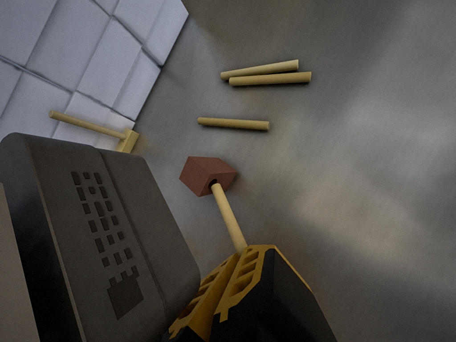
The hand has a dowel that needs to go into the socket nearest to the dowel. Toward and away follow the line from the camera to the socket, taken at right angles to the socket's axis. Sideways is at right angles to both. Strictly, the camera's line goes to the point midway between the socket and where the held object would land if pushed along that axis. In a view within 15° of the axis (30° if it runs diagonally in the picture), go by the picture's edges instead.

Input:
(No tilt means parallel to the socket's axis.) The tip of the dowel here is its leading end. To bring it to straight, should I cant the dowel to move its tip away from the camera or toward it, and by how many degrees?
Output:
Tip toward the camera, 5.3°
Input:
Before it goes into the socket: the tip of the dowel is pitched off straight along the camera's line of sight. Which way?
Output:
Away from the lens
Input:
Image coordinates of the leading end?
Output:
(215,185)
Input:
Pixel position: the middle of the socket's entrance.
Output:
(212,183)
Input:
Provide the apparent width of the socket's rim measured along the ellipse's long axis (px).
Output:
13 px
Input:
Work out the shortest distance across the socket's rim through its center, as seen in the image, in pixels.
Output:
6 px
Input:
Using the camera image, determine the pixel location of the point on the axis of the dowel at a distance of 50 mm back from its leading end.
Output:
(238,239)
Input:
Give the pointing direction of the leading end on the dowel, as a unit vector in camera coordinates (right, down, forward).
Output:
[-0.38, -0.77, 0.52]
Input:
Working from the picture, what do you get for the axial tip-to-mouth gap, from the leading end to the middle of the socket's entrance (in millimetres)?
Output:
4 mm
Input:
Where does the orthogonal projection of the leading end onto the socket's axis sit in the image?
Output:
(215,186)
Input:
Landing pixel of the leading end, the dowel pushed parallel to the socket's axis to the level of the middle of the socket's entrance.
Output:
(212,183)
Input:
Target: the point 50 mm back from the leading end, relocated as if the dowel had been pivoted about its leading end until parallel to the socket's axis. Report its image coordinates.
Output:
(259,223)
